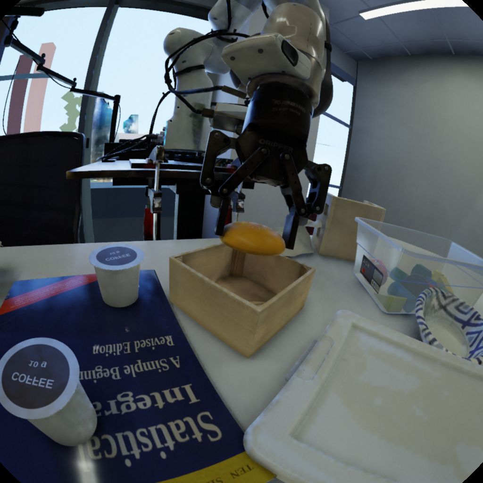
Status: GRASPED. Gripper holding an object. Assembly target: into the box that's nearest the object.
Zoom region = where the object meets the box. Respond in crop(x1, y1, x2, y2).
crop(130, 190, 400, 460)
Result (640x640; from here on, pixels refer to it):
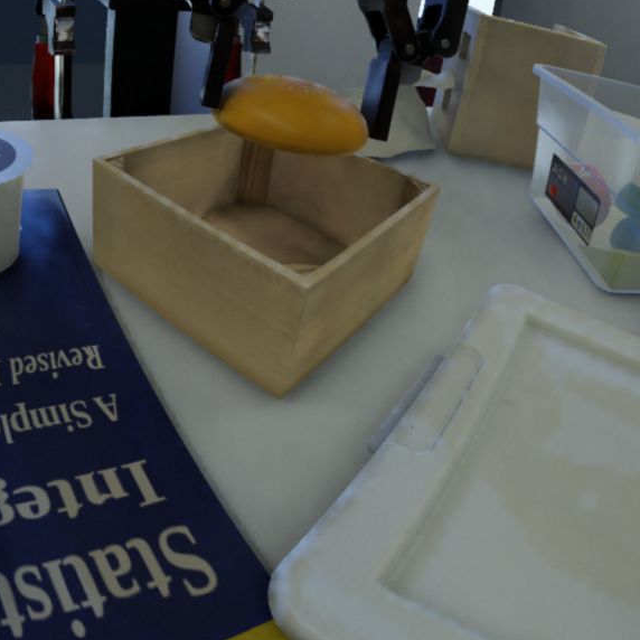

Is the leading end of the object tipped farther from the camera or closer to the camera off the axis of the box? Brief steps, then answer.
Leading end at (287, 128)
20 mm back along its center line: (297, 86)
If it were straight, that would be at (294, 86)
The difference has a component of 0.7 px farther from the camera
At about 0.59 px/mm, that's 0.7 / 0.59 = 1.2 mm
Its top leans asin(1.2 / 20) = 3° that way, so its leading end points closer to the camera
Answer: Closer

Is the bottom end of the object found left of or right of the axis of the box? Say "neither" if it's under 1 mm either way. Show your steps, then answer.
Leading end at (287, 128), box at (276, 175)
Gap along the axis ≈ 31.1 mm
Pushed straight in, it lands at (278, 187)
Its miss has a component of 3.4 px right
Scale that way ≈ 2.02 px/mm
Offset = 3.4 / 2.02 = 1.7 mm
Answer: Right

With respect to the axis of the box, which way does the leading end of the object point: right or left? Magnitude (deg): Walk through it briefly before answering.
Leading end at (287, 128)
20 mm back along its center line: (297, 86)
If it were straight, that would be at (294, 86)
The difference has a component of 2.7 px right
At about 2.21 px/mm, that's 2.7 / 2.21 = 1.2 mm
Its top leans asin(1.2 / 20) = 3° that way, so its leading end points left
Answer: Left, 3 degrees

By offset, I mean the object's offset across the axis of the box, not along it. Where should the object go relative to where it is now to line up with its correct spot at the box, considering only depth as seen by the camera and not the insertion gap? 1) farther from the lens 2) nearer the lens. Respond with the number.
1

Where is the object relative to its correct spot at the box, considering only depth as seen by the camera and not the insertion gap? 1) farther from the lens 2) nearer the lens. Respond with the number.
2
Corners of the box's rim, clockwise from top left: (103, 160), (259, 116), (431, 185), (306, 280)
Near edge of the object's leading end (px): (284, 153)
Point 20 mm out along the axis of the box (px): (282, 139)
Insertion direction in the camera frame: [-0.13, 0.93, 0.34]
